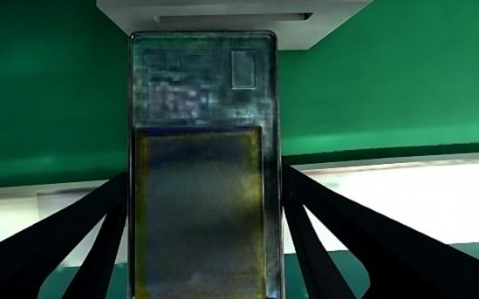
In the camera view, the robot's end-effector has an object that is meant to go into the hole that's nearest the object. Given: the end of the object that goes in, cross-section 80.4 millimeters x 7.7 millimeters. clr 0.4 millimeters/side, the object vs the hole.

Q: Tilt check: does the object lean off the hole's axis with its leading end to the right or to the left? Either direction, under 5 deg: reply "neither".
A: neither

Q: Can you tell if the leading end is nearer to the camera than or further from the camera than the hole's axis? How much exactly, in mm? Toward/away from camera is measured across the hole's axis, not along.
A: 5 mm further

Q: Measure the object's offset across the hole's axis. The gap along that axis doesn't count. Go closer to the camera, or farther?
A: Closer.

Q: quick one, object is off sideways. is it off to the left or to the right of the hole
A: to the left

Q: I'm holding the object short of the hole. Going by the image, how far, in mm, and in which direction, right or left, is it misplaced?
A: 15 mm, left

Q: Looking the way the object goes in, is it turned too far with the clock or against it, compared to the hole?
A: With it

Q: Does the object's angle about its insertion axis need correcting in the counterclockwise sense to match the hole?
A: Yes.

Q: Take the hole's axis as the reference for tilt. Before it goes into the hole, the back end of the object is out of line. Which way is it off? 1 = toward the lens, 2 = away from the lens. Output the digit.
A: 1

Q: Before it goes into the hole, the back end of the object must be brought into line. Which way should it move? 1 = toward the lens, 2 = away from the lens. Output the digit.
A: 2

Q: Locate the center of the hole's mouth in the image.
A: (231, 18)

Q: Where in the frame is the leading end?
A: (203, 32)

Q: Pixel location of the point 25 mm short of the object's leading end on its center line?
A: (203, 77)

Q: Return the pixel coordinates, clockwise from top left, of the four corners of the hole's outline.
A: (152, 16), (313, 12), (306, 20), (157, 23)

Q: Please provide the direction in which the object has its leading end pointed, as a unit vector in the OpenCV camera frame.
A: [-0.01, -1.00, 0.05]

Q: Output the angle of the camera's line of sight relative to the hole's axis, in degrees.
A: 65

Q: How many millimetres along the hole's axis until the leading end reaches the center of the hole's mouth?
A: 5 mm

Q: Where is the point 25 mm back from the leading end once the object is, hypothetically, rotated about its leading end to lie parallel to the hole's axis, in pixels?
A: (203, 78)

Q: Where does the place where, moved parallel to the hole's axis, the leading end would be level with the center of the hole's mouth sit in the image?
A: (203, 23)
